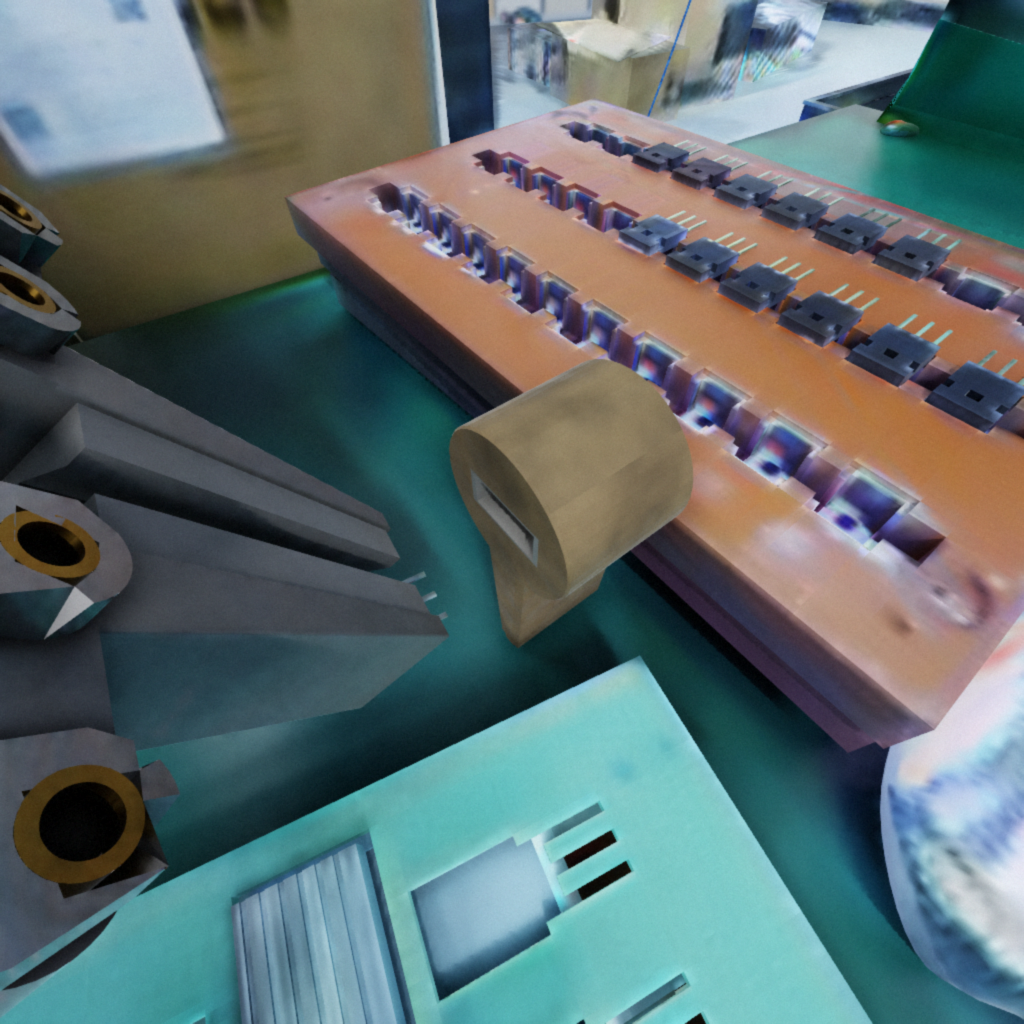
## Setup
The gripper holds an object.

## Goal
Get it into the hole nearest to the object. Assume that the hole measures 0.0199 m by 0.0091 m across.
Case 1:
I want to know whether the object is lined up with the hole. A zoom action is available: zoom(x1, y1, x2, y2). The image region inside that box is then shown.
zoom(360, 420, 590, 650)
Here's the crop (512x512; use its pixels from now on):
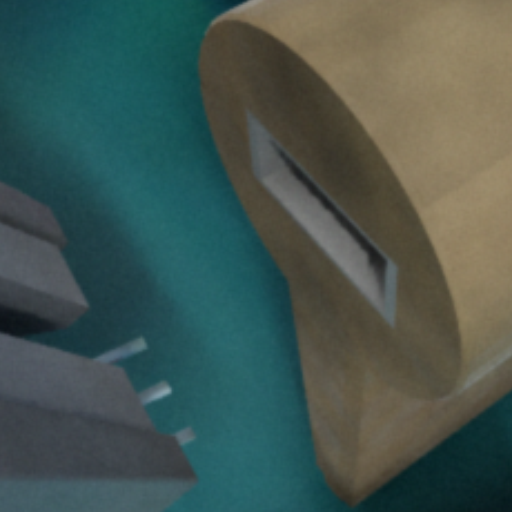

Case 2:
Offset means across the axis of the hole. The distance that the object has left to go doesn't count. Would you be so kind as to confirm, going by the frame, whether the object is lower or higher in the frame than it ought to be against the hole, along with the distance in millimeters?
Lower, 6.0 mm

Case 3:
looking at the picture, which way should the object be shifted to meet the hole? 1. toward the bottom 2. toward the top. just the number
2

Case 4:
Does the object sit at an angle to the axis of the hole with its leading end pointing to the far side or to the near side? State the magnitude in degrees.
1° to the near side

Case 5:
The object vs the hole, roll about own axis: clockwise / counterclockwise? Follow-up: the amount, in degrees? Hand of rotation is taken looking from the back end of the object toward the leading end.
4° clockwise

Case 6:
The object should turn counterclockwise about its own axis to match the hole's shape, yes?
Yes

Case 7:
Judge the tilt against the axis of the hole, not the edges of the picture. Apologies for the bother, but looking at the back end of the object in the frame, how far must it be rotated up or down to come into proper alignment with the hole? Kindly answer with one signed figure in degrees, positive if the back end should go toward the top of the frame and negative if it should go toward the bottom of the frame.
-8°

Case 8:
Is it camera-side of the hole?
No.
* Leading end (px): (168, 386)
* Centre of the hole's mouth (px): (319, 217)
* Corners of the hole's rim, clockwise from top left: (254, 121), (386, 260), (384, 314), (261, 180)
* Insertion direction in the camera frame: [0.80, -0.49, 0.35]
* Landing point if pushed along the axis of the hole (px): (319, 288)
